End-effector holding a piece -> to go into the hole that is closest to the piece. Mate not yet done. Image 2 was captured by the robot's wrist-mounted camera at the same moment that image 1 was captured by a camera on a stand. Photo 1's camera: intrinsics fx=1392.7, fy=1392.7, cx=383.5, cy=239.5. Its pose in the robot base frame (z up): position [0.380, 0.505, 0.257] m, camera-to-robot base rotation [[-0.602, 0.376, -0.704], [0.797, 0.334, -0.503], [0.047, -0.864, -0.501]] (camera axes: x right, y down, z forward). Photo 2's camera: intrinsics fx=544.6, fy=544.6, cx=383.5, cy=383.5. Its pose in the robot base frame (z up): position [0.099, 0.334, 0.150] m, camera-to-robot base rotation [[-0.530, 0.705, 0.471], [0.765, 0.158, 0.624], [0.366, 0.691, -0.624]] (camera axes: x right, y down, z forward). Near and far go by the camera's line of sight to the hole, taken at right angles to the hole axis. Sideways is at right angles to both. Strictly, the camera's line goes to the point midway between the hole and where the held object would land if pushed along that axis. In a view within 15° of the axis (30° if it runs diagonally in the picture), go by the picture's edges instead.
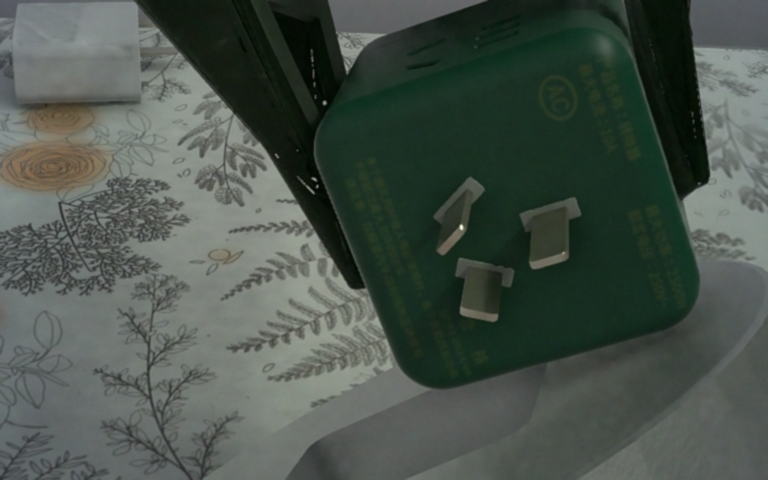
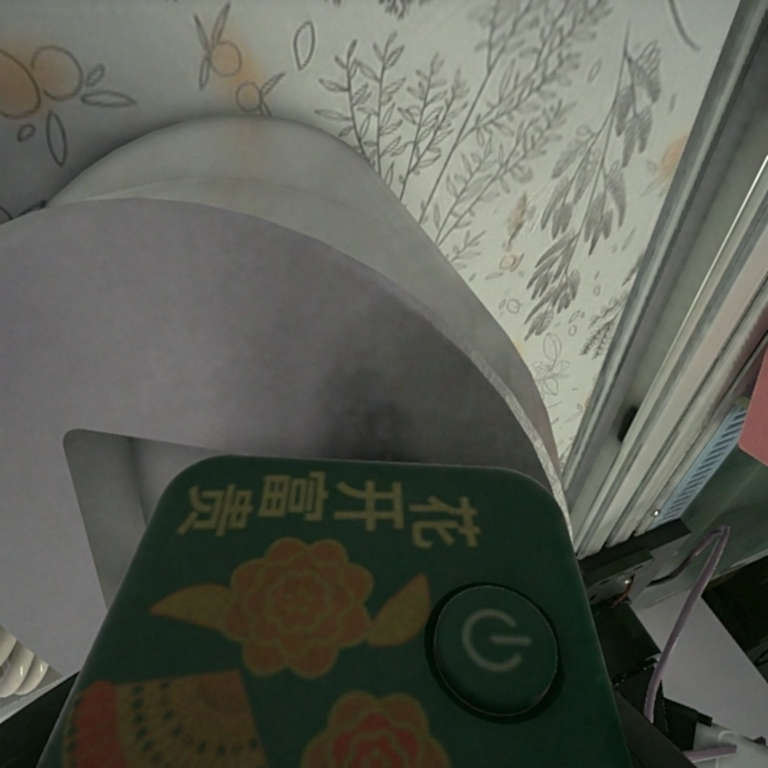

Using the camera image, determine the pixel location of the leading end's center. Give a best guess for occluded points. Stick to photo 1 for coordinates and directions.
[558, 304]

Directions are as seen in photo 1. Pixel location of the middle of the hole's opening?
[406, 435]

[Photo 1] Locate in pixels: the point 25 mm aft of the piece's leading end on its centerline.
[518, 191]

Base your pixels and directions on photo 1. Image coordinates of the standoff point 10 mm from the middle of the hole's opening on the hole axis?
[383, 389]

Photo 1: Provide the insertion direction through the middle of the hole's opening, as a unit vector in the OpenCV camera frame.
[0.45, 0.89, 0.09]

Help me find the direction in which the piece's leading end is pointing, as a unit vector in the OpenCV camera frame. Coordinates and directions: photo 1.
[0.35, 0.89, 0.31]

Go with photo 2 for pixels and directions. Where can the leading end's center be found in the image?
[364, 557]

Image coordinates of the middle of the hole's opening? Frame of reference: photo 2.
[211, 559]

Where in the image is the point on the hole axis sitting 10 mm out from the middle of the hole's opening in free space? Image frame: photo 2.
[188, 595]

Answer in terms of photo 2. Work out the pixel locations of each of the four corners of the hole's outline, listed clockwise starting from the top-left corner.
[57, 424], [346, 469], [341, 672], [110, 626]

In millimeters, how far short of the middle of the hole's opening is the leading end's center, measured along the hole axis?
8.2 mm

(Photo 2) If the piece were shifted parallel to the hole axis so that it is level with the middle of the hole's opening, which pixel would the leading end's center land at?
[373, 527]

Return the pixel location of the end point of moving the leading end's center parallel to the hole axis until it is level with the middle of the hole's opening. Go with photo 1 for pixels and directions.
[576, 341]

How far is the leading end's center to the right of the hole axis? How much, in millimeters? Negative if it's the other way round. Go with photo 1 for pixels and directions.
+38.2

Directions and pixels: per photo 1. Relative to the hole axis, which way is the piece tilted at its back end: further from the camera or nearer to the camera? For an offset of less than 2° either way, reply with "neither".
Nearer

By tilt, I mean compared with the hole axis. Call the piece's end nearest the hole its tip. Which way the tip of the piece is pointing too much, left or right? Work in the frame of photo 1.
It points too much to the left.

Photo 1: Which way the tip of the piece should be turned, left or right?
It should be turned to the right.

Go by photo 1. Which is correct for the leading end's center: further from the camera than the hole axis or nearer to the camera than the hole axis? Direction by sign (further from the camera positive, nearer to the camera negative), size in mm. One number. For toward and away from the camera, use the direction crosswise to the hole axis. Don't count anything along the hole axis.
+7.6

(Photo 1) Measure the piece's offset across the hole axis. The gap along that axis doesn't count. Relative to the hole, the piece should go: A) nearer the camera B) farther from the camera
A
